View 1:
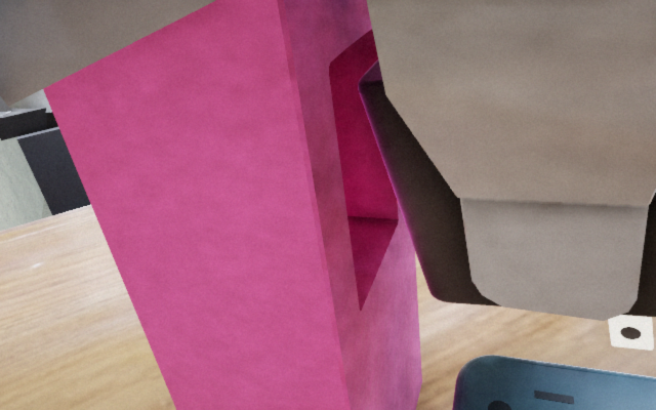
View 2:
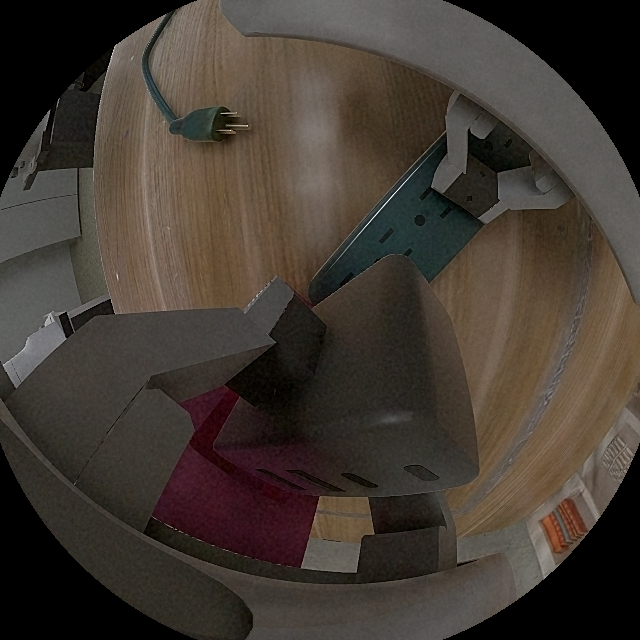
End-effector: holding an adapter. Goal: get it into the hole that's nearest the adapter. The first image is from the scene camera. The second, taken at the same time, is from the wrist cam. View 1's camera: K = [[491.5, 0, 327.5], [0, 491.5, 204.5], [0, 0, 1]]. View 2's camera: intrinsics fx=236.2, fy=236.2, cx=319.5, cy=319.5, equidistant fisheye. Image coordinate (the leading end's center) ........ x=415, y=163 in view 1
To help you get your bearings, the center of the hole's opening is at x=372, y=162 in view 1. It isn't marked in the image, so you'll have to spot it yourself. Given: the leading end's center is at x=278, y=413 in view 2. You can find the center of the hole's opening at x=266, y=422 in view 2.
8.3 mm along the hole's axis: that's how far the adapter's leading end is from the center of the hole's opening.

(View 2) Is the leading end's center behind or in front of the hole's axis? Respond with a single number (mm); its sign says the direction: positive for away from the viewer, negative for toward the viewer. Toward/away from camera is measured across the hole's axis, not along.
-0.2
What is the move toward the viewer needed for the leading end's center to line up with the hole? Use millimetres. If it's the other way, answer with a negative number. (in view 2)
-0.2
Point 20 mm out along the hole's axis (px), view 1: x=481, y=165
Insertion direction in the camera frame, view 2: [-0.63, 0.65, 0.43]
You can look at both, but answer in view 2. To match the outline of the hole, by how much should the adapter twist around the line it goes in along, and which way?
Clockwise, 6°.
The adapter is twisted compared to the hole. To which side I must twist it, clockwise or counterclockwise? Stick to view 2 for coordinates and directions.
Clockwise
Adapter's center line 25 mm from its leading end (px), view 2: x=338, y=393
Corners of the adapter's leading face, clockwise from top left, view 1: x=405, y=26, x=459, y=213, x=425, y=296, x=348, y=86
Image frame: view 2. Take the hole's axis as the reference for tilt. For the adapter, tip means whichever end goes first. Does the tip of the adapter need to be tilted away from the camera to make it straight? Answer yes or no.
no
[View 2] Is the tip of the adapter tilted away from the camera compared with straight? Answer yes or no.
yes
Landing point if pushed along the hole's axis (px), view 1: x=372, y=162
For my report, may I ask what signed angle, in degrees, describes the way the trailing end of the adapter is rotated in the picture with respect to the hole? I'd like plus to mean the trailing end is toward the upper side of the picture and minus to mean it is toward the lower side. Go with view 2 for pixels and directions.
-12°
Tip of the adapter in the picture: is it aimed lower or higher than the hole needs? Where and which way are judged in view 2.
higher
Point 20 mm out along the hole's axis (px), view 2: x=300, y=395
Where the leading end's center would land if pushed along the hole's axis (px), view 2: x=265, y=423
